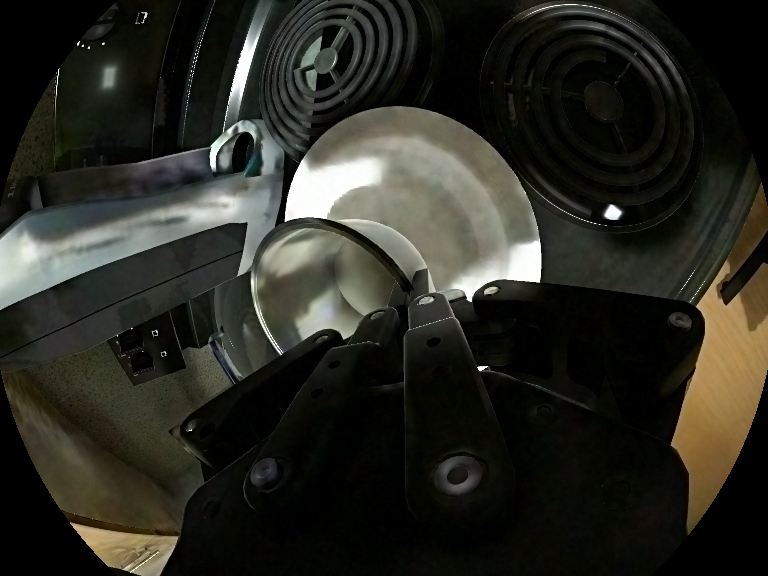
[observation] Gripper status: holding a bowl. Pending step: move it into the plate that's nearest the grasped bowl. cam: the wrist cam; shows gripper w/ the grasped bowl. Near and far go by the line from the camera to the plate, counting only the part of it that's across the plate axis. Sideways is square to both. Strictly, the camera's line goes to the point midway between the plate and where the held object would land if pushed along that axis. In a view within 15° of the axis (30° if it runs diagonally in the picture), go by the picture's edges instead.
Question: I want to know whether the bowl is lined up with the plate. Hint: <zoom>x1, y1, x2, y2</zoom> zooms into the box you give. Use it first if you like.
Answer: <zoom>220, 0, 650, 430</zoom>
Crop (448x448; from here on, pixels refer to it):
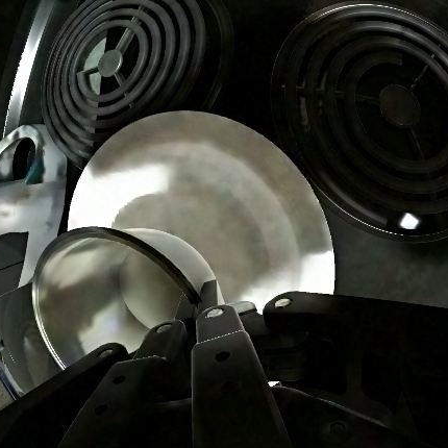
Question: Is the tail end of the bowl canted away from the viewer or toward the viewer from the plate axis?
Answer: toward
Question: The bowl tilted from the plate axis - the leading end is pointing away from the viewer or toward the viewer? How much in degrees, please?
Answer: 5 degrees away
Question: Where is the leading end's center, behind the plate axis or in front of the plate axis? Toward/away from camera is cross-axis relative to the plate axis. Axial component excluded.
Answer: in front
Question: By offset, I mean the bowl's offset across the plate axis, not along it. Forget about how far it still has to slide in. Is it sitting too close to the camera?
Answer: Yes
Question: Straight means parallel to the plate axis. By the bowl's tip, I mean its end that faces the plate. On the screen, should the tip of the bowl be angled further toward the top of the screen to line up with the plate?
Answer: No
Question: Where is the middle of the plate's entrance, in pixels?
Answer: (166, 271)
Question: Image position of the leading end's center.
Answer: (163, 290)
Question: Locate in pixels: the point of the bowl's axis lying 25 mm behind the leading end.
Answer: (143, 308)
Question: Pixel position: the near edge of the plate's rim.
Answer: (285, 202)
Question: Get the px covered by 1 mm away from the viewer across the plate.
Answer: 1.1
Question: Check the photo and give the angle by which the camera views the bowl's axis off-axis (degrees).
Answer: 35
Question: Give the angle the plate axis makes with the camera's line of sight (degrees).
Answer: 37
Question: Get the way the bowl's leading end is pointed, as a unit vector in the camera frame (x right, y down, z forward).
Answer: [0.41, -0.41, 0.82]
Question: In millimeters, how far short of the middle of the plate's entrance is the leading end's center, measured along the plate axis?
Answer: 36 mm
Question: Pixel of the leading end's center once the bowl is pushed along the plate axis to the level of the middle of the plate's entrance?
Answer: (190, 273)
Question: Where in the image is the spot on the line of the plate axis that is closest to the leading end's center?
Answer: (137, 286)
